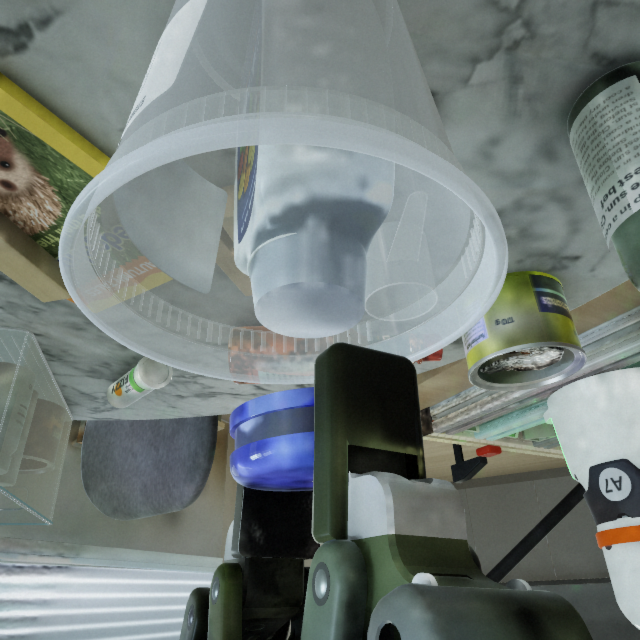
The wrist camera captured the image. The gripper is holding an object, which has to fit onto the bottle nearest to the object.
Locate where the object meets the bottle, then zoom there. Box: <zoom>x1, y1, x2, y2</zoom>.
<zoom>150, 230, 430, 510</zoom>
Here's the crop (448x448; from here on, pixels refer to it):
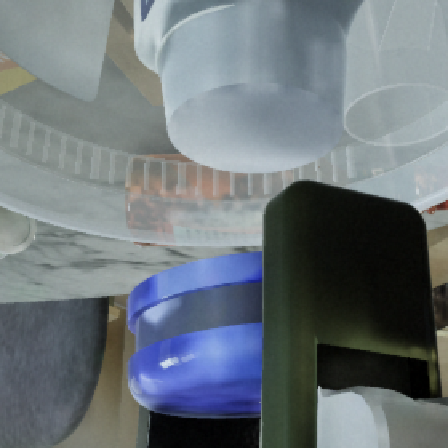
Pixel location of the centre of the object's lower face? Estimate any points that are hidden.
(262, 294)
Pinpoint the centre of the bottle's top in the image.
(256, 132)
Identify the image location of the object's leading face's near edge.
(261, 249)
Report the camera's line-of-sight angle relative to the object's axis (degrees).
73.9
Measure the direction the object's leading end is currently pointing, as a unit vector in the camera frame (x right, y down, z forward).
[-0.08, -0.89, 0.45]
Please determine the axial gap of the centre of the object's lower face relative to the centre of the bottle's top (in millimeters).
30
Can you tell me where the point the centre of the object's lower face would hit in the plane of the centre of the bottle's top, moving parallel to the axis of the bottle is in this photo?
(257, 124)
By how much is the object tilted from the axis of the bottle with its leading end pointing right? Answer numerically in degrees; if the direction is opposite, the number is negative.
-2.8
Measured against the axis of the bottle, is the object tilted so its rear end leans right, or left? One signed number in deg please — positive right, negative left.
2.8
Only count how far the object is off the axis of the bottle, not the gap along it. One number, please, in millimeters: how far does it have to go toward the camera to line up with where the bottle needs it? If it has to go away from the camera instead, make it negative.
-3 mm
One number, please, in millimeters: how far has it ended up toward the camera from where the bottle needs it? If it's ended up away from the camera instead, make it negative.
+3 mm
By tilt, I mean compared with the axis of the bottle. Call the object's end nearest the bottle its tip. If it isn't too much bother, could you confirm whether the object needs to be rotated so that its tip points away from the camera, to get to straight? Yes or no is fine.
Yes
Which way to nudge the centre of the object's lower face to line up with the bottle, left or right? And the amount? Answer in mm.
0 mm
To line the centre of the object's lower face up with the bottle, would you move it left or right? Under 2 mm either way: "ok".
ok
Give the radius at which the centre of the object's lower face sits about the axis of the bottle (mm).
3
